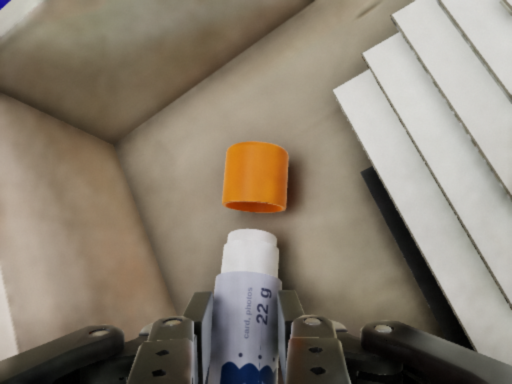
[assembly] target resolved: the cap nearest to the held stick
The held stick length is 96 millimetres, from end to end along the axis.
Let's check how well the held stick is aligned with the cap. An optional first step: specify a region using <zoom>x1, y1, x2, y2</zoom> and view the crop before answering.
<zoom>120, 134, 370, 384</zoom>
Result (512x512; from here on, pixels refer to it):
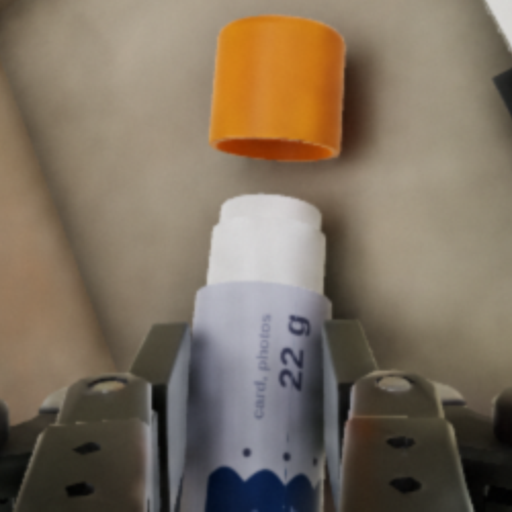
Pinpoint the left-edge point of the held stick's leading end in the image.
[221, 209]
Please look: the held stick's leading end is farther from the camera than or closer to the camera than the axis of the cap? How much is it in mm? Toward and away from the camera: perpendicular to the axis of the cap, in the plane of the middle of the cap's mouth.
Hard to tell from this view: probably between 2.0 mm closer and 9.0 mm farther. I'd look again from closer, or from another side.
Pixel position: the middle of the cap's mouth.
[274, 149]
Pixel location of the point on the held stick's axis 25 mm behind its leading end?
[261, 334]
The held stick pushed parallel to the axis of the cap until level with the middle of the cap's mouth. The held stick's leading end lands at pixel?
[275, 154]
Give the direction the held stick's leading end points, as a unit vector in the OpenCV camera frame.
[0.07, -0.89, 0.45]
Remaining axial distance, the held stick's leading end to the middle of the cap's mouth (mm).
12.4 mm
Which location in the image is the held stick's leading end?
[271, 213]
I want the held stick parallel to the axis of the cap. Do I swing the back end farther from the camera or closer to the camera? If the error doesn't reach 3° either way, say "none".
farther
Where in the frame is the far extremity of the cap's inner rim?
[273, 159]
